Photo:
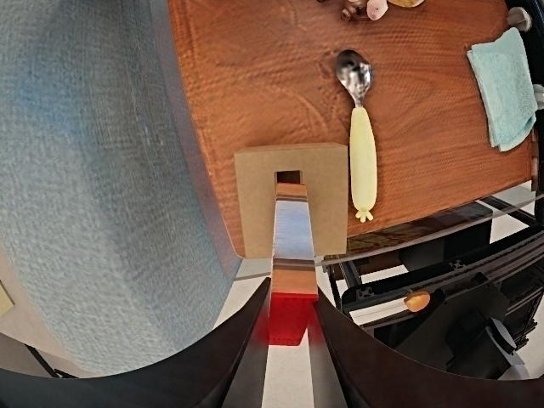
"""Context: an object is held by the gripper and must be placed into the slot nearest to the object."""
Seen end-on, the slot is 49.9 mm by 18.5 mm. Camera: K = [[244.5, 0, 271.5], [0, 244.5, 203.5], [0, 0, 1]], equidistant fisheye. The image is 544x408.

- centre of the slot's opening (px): (290, 207)
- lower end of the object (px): (287, 215)
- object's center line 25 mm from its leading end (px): (288, 243)
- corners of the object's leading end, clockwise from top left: (277, 181), (305, 183), (296, 242), (272, 241)
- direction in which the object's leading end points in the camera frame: [0.04, -0.59, 0.81]
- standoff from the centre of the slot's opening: 10 mm
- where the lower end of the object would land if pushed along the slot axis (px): (287, 210)

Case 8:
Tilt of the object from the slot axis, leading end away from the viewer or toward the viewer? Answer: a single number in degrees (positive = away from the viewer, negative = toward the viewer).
-18.7

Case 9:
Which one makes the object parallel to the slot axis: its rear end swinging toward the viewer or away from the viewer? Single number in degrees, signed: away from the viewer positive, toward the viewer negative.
-18.7

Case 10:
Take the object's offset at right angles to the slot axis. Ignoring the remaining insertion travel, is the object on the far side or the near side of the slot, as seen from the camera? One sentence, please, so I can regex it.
It is on the far side.

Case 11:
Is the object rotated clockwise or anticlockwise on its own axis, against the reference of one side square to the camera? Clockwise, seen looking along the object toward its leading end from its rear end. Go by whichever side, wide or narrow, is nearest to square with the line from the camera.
clockwise

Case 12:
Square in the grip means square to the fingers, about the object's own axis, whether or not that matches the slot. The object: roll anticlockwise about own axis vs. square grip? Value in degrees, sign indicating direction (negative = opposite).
-6.5

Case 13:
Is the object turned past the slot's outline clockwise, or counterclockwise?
clockwise
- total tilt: 18.7°
